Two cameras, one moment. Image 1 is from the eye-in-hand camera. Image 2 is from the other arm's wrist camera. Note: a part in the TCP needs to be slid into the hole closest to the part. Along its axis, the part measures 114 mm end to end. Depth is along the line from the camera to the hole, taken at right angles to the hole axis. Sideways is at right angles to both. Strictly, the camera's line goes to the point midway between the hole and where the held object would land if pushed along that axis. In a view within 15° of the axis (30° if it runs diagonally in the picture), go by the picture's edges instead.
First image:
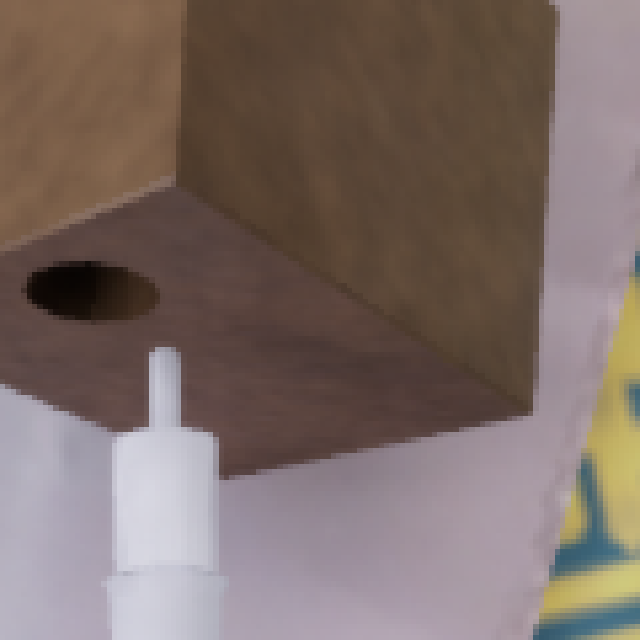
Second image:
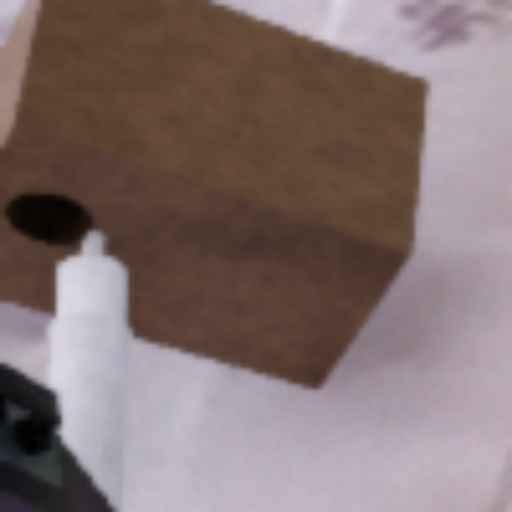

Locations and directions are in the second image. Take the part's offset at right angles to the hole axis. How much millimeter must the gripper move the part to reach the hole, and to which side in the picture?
6 mm to the left

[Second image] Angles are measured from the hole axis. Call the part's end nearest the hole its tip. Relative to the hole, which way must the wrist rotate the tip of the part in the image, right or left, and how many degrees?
Right, 5 degrees

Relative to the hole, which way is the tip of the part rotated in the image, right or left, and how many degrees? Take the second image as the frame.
Left, 5 degrees

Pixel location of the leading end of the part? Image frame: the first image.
(164, 346)

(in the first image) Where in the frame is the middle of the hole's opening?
(92, 293)

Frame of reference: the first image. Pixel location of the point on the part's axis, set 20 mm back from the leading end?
(165, 568)

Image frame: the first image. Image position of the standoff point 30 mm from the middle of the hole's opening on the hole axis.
(76, 625)

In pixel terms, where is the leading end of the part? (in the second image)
(94, 233)

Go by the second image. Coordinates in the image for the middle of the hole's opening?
(50, 218)

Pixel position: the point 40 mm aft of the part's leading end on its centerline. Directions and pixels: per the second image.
(86, 428)

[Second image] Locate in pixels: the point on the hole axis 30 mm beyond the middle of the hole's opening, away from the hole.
(21, 357)

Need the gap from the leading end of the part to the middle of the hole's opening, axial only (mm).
4 mm

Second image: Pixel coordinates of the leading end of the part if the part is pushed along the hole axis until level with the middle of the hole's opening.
(97, 216)

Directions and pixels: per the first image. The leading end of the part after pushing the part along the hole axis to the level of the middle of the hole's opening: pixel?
(166, 305)
